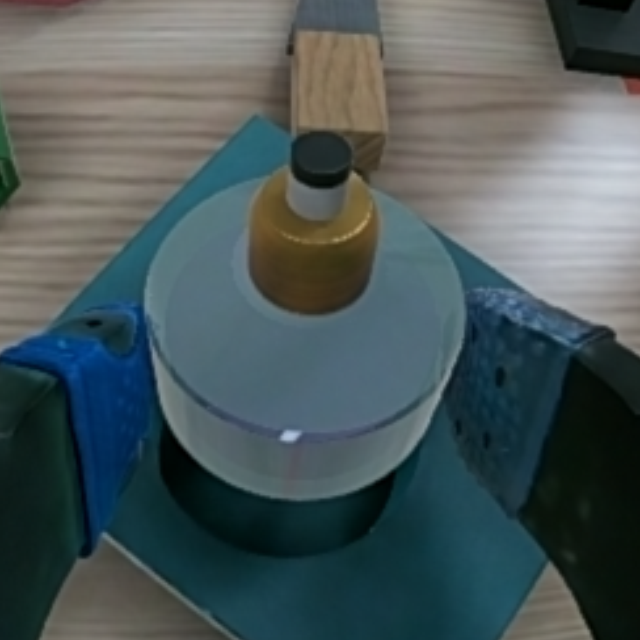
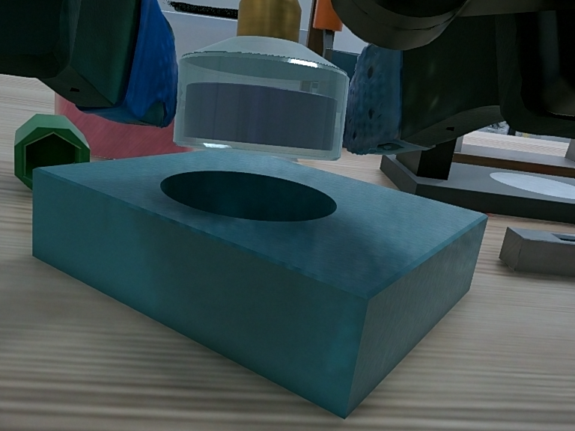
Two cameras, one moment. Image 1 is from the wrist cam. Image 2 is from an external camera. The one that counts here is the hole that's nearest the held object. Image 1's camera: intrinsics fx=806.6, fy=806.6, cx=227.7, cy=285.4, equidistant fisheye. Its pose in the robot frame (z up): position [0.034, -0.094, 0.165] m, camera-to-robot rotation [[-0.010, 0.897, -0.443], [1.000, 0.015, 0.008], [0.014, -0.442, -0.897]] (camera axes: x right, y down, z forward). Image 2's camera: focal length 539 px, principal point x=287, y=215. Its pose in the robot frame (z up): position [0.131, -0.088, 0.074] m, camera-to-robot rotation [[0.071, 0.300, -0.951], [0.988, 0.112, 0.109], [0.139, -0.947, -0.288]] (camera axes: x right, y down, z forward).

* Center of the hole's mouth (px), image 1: x=287, y=421
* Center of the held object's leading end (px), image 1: x=297, y=370
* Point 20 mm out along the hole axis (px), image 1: x=299, y=381
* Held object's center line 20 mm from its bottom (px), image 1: x=306, y=297
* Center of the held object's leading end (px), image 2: x=257, y=152
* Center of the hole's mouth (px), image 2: x=250, y=192
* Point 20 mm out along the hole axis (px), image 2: x=259, y=115
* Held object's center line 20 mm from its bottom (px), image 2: x=264, y=75
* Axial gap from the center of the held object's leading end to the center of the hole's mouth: 0.010 m
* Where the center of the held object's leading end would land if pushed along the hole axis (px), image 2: x=253, y=187
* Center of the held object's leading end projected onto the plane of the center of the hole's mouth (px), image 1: x=292, y=390
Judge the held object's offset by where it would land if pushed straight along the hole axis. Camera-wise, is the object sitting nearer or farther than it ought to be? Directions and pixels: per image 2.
farther
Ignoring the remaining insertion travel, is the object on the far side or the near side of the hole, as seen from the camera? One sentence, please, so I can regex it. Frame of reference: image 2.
It is on the far side.
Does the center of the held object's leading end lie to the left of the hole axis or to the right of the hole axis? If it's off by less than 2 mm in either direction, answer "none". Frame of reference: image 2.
none
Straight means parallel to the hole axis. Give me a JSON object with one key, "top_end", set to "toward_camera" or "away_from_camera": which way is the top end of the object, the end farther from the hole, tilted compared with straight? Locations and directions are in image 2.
{"top_end": "away_from_camera"}
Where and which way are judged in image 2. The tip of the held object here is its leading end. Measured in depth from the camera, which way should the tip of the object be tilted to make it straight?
Away from the camera
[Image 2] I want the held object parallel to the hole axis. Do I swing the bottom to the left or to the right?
Left
